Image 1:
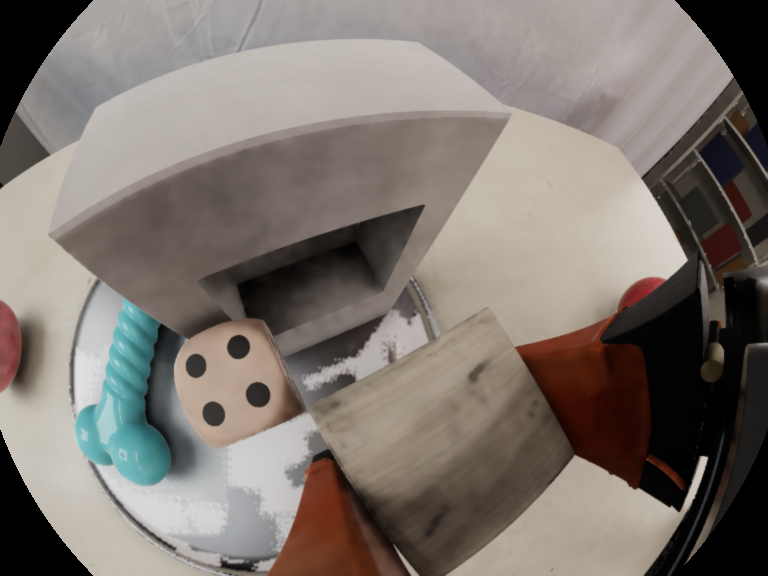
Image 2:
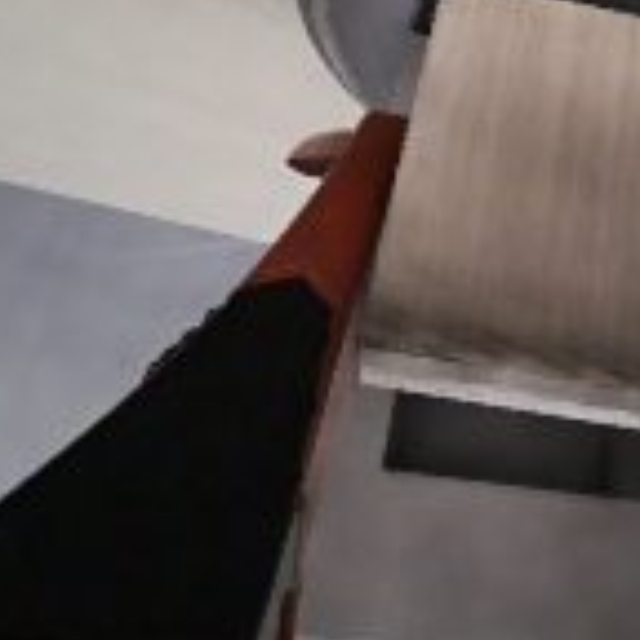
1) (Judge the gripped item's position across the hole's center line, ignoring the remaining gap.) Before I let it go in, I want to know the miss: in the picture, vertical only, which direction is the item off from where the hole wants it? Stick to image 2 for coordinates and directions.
Up

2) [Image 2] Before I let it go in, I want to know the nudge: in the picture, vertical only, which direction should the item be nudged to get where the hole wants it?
Down

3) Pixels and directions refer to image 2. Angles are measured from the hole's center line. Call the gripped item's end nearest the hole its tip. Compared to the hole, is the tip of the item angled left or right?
Right.

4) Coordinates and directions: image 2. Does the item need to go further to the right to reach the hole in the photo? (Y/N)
Y

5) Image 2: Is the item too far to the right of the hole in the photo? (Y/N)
N

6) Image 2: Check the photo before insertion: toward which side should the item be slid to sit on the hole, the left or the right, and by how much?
The right, 7.7 mm

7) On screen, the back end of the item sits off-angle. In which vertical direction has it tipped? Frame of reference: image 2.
Down
